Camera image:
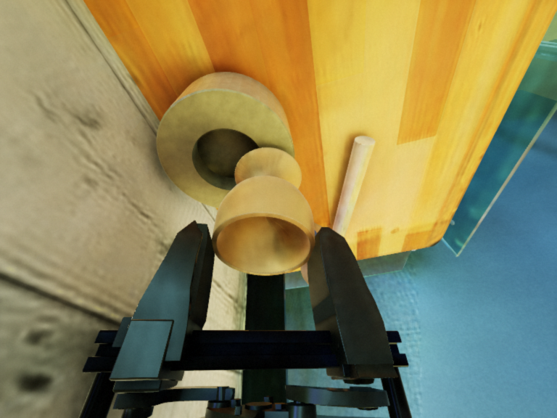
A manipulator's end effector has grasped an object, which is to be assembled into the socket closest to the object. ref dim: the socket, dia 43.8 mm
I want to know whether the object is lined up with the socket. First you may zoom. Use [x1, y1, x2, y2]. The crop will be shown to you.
[110, 50, 370, 310]
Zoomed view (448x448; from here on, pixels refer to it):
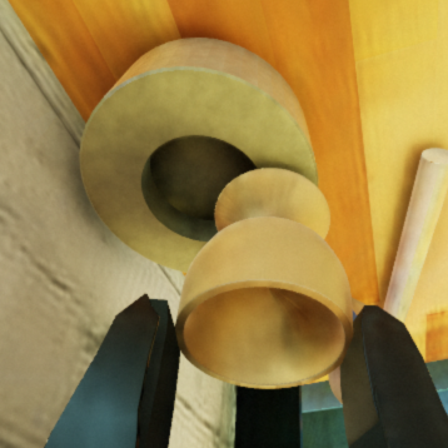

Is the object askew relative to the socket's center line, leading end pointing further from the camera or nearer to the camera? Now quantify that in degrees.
0°

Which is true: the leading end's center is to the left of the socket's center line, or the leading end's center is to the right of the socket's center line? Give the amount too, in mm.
Right, 25.4 mm

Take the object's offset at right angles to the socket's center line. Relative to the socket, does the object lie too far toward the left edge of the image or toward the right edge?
It lies too far toward the right edge.

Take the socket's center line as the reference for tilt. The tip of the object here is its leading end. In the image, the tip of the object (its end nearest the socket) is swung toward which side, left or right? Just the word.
right

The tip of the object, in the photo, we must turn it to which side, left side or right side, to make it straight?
left

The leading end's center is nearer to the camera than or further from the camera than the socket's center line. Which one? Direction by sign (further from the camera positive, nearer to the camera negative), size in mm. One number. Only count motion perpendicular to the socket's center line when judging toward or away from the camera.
+5.7

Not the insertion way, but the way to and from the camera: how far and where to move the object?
5.7 mm closer to the camera

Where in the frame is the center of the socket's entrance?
(204, 194)

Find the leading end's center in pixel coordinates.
(272, 218)

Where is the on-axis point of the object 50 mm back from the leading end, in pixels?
(266, 321)

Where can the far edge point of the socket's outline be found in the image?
(205, 241)

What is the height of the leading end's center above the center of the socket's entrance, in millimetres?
2.9 mm

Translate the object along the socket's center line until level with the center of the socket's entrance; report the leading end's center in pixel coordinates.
(272, 213)

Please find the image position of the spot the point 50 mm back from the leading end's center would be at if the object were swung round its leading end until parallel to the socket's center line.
(278, 322)

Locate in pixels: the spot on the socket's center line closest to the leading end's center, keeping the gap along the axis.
(204, 199)
